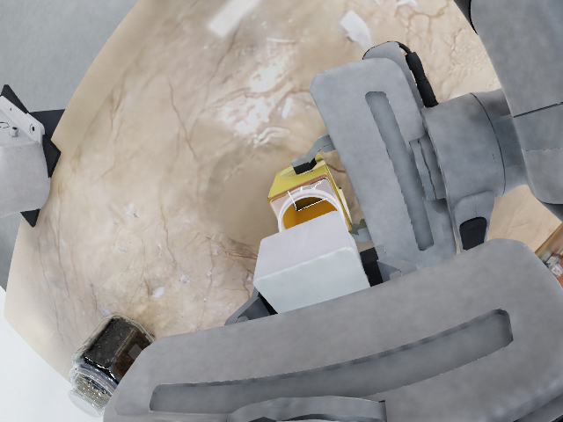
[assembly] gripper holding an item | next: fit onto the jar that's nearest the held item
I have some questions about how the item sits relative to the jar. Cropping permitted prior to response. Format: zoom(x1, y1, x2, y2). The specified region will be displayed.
zoom(240, 150, 430, 340)
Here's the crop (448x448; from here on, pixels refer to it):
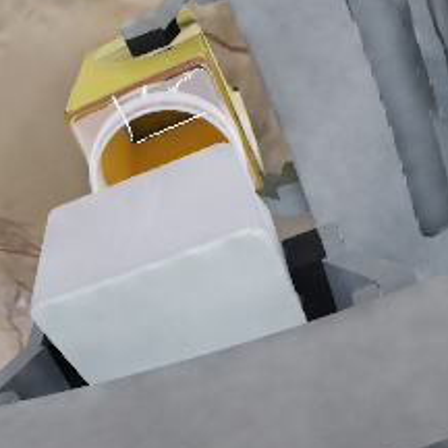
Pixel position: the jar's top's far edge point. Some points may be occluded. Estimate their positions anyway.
[175, 248]
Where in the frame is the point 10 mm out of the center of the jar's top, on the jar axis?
[169, 192]
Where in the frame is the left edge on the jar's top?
[91, 187]
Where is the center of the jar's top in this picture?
[168, 180]
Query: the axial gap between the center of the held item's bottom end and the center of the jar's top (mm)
34.3 mm
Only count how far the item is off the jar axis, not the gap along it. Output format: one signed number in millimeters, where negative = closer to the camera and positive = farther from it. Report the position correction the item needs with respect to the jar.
-4.6
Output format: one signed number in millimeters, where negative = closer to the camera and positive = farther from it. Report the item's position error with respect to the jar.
4.6
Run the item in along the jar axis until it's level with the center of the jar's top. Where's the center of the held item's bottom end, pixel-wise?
[168, 193]
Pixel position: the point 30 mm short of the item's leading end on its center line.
[185, 330]
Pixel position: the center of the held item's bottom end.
[173, 244]
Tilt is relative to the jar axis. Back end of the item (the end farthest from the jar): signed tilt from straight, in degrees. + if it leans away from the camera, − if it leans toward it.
15°
